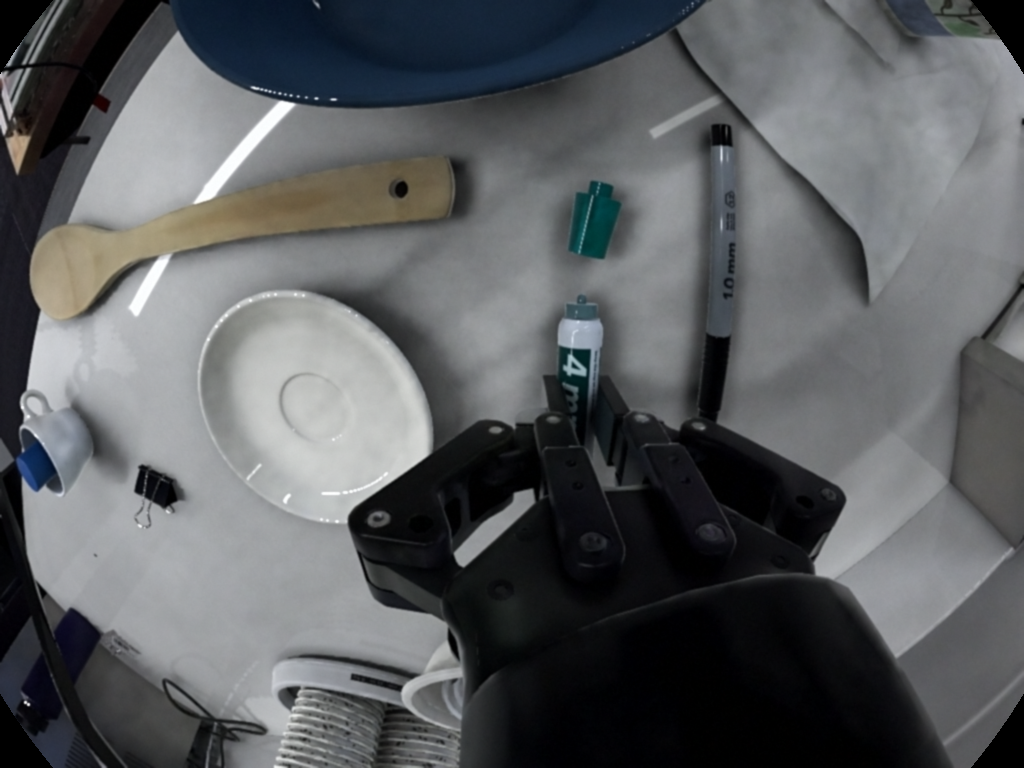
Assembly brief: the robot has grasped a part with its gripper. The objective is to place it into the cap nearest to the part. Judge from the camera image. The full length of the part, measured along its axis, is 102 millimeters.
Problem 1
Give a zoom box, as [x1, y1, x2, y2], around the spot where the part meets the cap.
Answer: [480, 170, 700, 390]
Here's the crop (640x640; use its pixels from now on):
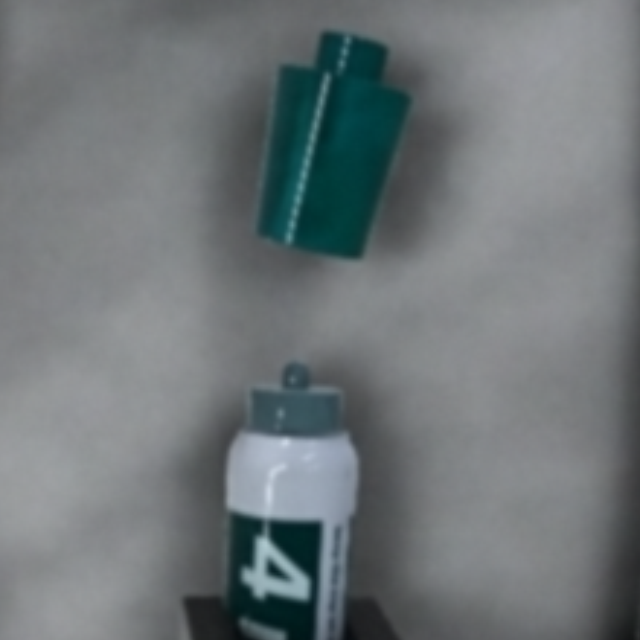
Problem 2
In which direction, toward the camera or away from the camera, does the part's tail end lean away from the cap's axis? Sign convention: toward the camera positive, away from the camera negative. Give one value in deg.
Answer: 7
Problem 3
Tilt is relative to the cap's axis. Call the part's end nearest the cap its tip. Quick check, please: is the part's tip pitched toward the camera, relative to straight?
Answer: No
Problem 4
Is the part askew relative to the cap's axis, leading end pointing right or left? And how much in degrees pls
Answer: 12° left
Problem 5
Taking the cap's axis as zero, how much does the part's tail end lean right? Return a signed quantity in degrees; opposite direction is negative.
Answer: 12
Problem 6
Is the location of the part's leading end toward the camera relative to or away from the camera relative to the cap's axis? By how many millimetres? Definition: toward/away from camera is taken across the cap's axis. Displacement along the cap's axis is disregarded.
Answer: Unclear from this view: probably between 13.0 mm toward and 6.0 mm away. A closer look or another angle would help.
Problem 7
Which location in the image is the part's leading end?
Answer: [296, 360]
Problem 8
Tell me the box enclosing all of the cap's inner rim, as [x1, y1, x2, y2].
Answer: [259, 233, 358, 259]
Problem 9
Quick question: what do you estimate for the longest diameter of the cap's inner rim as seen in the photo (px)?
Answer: 102
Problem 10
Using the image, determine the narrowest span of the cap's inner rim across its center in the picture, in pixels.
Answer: 9
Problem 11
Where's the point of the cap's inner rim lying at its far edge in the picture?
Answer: [309, 242]
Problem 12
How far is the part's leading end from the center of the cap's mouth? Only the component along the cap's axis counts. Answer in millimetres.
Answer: 15.4 mm
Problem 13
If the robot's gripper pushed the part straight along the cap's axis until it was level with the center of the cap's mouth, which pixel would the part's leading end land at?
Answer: [323, 249]
